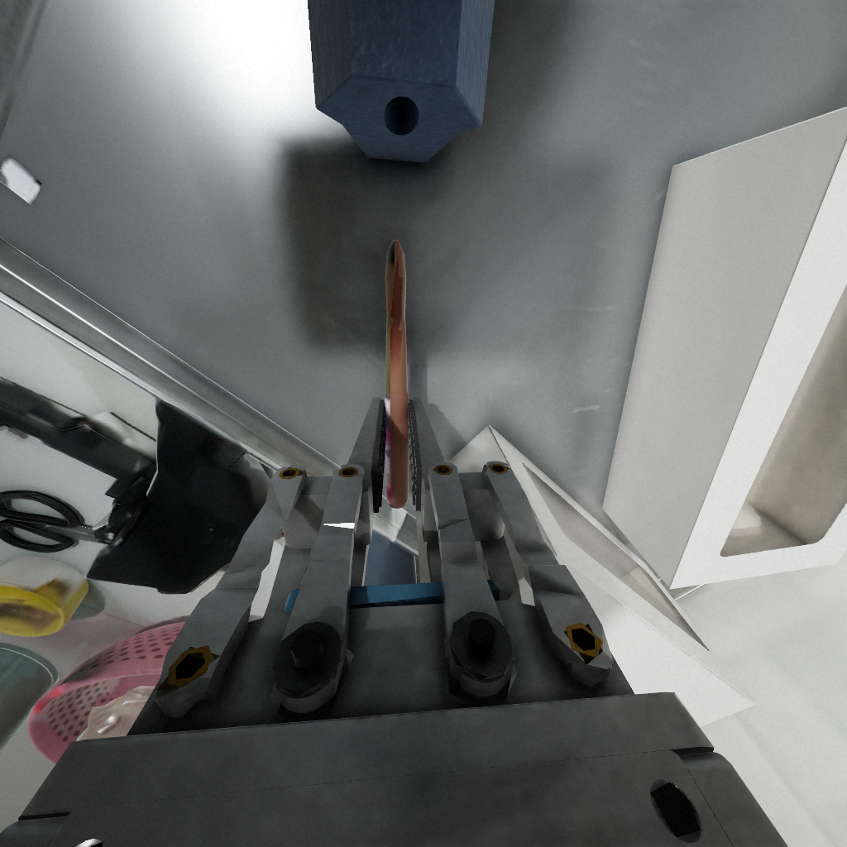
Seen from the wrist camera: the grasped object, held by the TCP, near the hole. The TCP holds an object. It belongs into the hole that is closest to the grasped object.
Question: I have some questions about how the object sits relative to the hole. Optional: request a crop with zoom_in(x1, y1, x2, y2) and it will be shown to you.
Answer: zoom_in(170, 60, 650, 540)
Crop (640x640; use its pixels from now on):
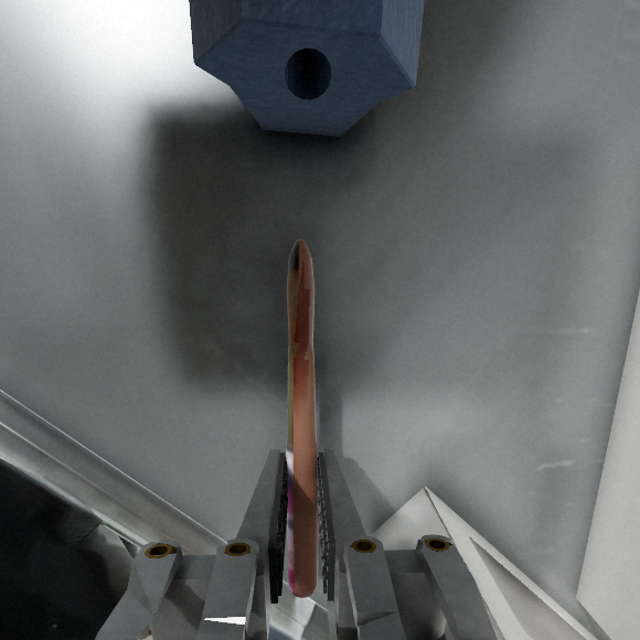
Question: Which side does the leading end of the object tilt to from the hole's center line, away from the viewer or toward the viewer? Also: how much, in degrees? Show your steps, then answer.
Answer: Leading end at (300, 242)
50 mm back along its center line: (301, 390)
If it were straight, that would be at (298, 388)
The difference has a component of 2.0 px toward the viewer
At about 0.65 px/mm, that's 2.0 / 0.65 = 3.1 mm
Its tail end leans asin(3.1 / 50) = 4° that way, so its leading end points away from the viewer
Answer: away, 4°
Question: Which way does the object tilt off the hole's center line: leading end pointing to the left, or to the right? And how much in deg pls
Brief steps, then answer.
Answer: Leading end at (300, 242)
50 mm back along its center line: (301, 390)
If it were straight, that would be at (298, 388)
The difference has a component of 2.6 px to the right
At about 2.57 px/mm, that's 2.6 / 2.57 = 1.0 mm
Its tail end leans asin(1.0 / 50) = 1° that way, so its leading end points to the left
Answer: left, 1°
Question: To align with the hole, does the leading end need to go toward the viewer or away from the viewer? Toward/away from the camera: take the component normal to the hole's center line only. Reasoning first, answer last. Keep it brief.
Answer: Leading end at (300, 242), hole at (307, 77)
Gap along the axis ≈ 39.1 mm
Pushed straight in, it lands at (301, 92)
Its miss has a component of 15.5 px away from the viewer
Scale that way ≈ 1.34 px/mm
Offset = 15.5 / 1.34 = 11.6 mm
Answer: toward
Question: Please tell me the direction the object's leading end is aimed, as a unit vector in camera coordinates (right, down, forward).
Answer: [0.02, -0.92, -0.40]
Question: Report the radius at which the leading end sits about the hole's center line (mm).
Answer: 11.7 mm
